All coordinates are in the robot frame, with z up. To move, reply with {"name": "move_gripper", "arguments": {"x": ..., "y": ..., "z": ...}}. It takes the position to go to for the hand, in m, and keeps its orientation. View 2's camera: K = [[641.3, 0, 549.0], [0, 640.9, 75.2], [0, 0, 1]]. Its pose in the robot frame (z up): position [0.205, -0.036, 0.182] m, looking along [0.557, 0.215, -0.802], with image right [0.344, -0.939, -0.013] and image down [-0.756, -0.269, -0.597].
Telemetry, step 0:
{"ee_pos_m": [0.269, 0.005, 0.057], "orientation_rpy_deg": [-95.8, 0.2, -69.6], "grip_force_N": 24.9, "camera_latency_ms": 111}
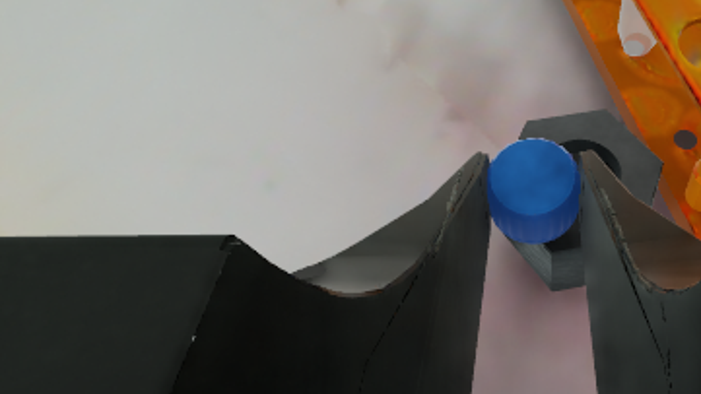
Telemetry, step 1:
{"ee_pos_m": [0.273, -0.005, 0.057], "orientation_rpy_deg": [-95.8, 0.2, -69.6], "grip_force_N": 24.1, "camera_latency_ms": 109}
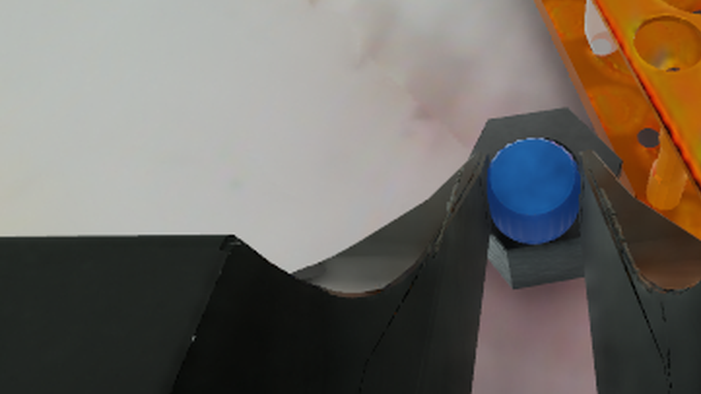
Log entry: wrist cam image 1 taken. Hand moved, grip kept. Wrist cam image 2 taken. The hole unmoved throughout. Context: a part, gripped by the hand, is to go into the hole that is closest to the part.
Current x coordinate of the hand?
0.273 m
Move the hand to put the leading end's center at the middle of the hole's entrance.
{"name": "move_gripper", "arguments": {"x": 0.287, "y": 0.000, "z": 0.042}}
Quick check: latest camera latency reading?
109 ms
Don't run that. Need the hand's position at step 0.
[0.269, 0.005, 0.057]
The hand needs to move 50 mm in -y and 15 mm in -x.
{"name": "move_gripper", "arguments": {"x": 0.258, "y": -0.055, "z": 0.057}}
